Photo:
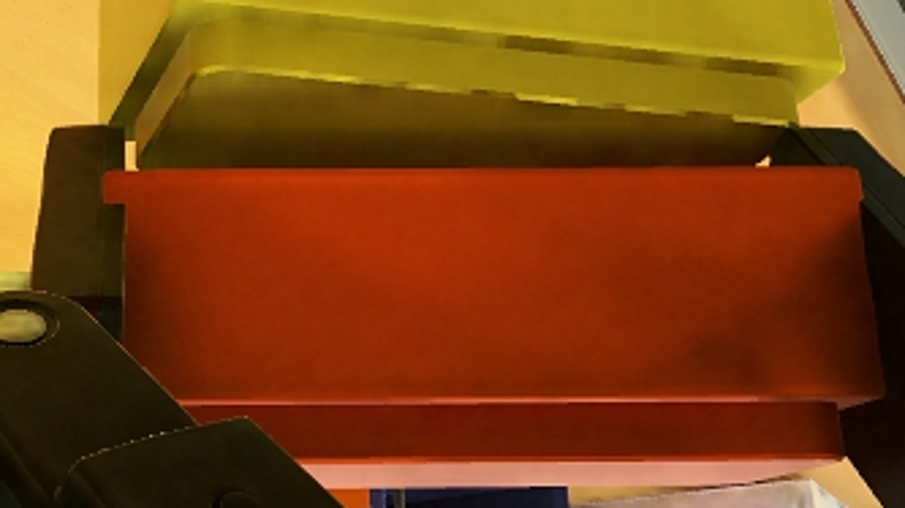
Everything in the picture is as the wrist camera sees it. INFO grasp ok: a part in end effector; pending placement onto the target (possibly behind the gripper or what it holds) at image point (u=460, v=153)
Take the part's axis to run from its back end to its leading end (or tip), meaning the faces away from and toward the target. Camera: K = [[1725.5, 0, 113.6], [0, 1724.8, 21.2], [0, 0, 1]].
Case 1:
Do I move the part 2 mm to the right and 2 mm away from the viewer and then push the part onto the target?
Not yet. Swing the part's back end 7° toward the viewer, pivoting on its leading end. Turn it 12° clockwise, as seen from its back end. Then make that move, and slide it straight on.
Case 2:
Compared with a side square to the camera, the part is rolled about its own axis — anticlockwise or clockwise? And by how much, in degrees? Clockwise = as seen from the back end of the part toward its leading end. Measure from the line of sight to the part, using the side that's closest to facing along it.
12° clockwise
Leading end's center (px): (446, 210)
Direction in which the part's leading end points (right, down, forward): [-0.01, -0.94, 0.33]
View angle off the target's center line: 68°
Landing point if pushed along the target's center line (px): (440, 147)
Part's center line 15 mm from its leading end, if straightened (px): (460, 369)
